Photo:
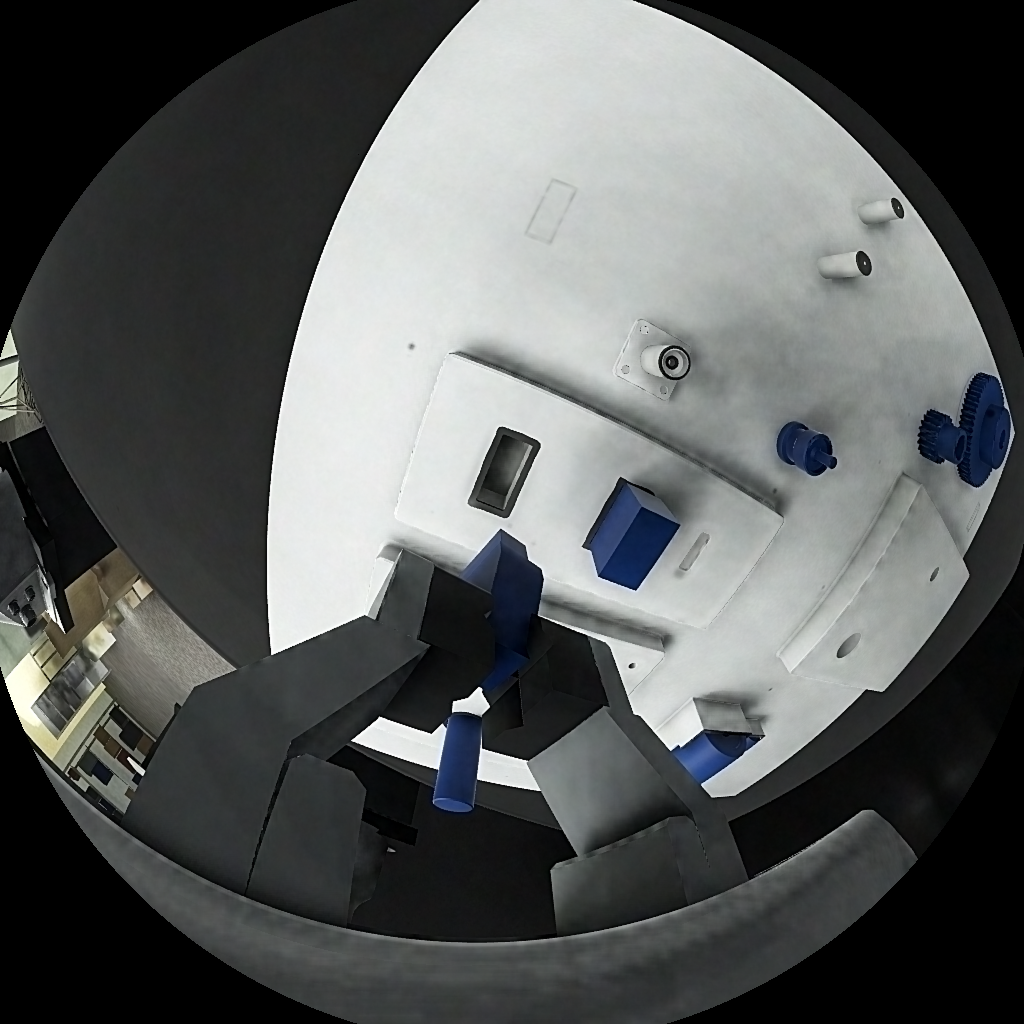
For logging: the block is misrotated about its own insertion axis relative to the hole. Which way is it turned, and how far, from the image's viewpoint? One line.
clockwise 16.9 degrees
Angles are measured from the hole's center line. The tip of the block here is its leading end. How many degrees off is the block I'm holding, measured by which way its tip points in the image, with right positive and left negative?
-5.8°
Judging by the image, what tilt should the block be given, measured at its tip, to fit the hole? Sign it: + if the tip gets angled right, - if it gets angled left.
5.8°
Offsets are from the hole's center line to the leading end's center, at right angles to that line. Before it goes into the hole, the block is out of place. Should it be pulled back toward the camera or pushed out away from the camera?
Pulled back
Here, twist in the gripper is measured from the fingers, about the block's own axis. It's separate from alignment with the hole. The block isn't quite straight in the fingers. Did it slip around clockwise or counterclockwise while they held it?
It slipped around clockwise, 6.7 degrees.
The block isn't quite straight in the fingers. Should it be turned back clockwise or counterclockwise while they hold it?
It should be turned back counterclockwise, 6.7 degrees.
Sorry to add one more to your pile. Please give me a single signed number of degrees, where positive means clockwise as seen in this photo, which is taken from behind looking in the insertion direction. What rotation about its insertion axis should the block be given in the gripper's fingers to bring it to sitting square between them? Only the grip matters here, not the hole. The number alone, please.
-6.7
